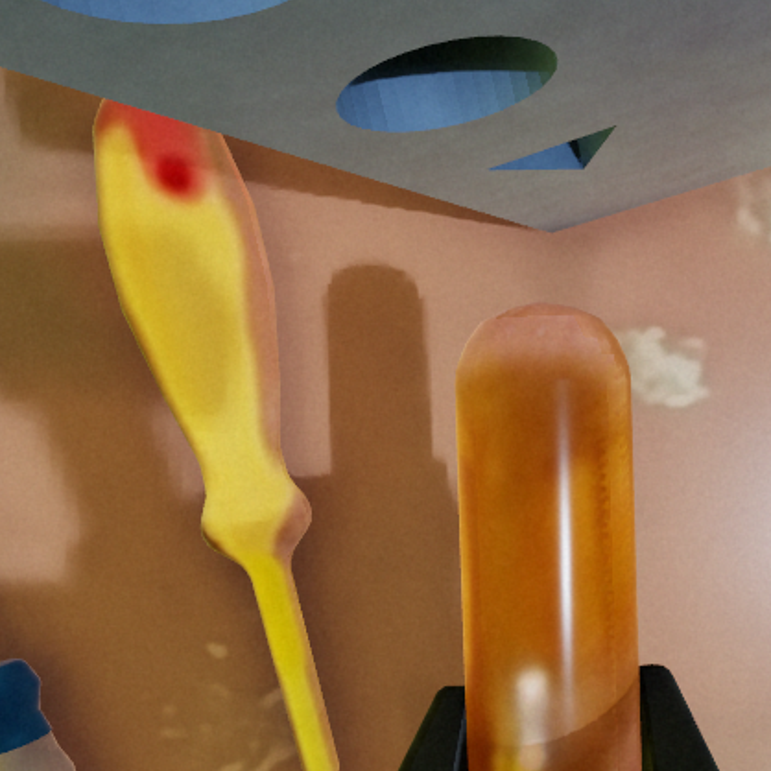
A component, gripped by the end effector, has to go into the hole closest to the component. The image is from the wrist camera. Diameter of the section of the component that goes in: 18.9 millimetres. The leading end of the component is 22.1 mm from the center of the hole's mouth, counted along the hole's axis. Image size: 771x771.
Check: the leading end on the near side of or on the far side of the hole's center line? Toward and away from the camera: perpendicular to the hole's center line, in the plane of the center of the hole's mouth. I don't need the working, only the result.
Far side

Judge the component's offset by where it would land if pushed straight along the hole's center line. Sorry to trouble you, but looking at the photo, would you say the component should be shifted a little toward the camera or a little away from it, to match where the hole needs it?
toward
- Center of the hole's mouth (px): [448, 89]
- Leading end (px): [540, 302]
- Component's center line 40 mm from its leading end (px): [552, 667]
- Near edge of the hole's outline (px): [434, 43]
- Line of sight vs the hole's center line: 71 deg
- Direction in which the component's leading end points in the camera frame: [-0.03, -0.99, -0.12]
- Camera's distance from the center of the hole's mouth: 9.5 cm
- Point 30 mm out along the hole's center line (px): [518, 384]
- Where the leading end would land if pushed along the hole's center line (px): [490, 89]
